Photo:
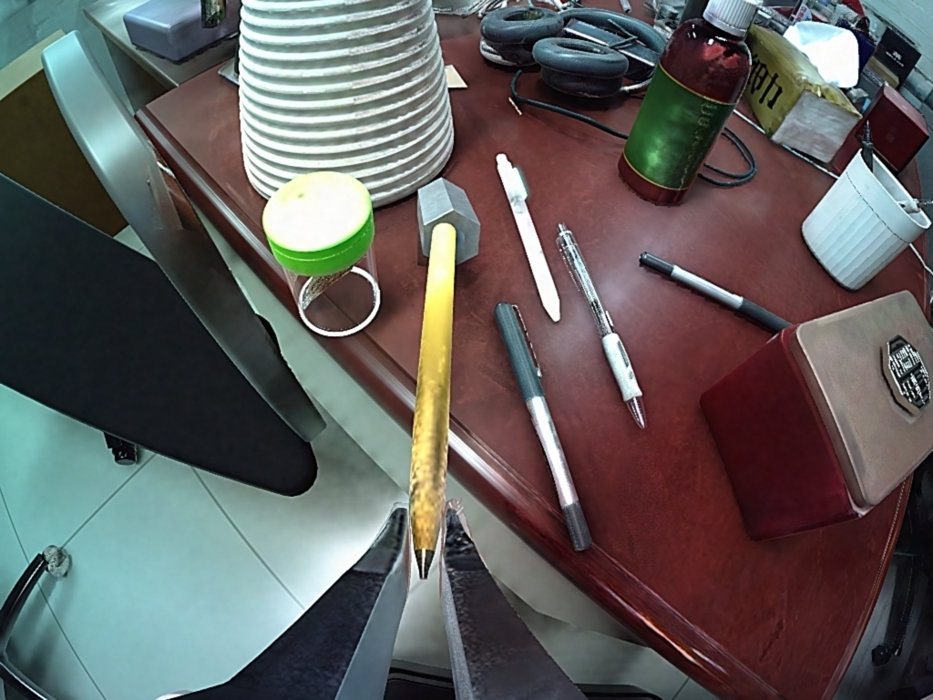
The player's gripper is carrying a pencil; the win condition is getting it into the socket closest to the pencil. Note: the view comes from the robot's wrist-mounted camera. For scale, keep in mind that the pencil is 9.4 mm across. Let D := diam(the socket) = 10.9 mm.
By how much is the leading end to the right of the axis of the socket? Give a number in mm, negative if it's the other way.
-2.1
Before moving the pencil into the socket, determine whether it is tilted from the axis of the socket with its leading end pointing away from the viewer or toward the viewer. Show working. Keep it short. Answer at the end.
Leading end at (444, 233)
50 mm back along its center line: (438, 317)
If it were straight, that would be at (460, 292)
The difference has a component of 20.3 px away from the viewer
At about 2.68 px/mm, that's 20.3 / 2.68 = 7.6 mm
Its rear end leans asin(7.6 / 50) = 9° that way, so its leading end points toward the viewer
Final answer: toward
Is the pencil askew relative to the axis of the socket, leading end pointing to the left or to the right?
right
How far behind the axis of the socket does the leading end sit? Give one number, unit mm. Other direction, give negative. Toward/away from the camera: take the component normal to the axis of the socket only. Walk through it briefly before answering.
Leading end at (444, 233), socket at (451, 240)
Gap along the axis ≈ 2.9 mm
Pushed straight in, it lands at (443, 230)
Its miss has a component of 11.3 px toward the viewer
Scale that way ≈ 2.19 px/mm
Offset = 11.3 / 2.19 = 5.2 mm
Final answer: -5.2
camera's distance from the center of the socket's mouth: 19.3 cm
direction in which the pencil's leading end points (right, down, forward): [0.00, -0.74, 0.68]
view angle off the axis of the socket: 24 deg
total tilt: 14 deg
